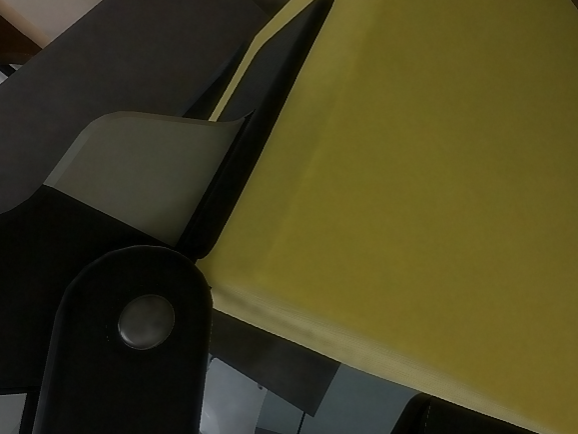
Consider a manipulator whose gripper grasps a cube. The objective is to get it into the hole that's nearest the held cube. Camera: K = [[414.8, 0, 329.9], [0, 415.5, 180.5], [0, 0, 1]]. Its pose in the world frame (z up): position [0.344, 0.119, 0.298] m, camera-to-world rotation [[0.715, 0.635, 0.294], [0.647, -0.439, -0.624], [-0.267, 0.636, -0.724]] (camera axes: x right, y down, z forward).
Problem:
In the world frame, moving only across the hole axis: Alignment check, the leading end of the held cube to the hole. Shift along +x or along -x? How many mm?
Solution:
-x, 6 mm

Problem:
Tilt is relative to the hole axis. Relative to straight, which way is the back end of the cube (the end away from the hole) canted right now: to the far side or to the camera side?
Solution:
Far side

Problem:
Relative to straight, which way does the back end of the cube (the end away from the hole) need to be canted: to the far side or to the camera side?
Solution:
Camera side

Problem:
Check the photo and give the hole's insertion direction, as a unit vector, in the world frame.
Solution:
[0.00, -0.92, -0.40]

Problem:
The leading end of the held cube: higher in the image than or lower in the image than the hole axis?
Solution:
lower

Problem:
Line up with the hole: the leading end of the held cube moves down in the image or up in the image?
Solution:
up

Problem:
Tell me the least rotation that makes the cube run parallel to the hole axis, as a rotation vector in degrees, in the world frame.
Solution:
[4, -2, 4]

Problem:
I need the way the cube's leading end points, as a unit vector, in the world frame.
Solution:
[-0.07, -0.94, -0.34]

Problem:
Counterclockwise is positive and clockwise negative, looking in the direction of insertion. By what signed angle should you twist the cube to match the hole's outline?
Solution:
-9°

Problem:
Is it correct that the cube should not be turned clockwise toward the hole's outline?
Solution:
No

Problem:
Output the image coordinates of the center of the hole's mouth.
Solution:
[265, 183]

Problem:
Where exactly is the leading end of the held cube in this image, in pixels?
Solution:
[302, 202]

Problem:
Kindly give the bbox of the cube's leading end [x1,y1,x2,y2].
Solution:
[119, 36, 414, 366]

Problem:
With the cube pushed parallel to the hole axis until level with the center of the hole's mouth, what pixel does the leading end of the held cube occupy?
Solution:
[273, 209]

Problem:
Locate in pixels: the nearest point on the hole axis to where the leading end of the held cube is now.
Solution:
[294, 172]

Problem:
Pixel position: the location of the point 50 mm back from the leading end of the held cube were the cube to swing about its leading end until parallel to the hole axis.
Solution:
[451, 166]
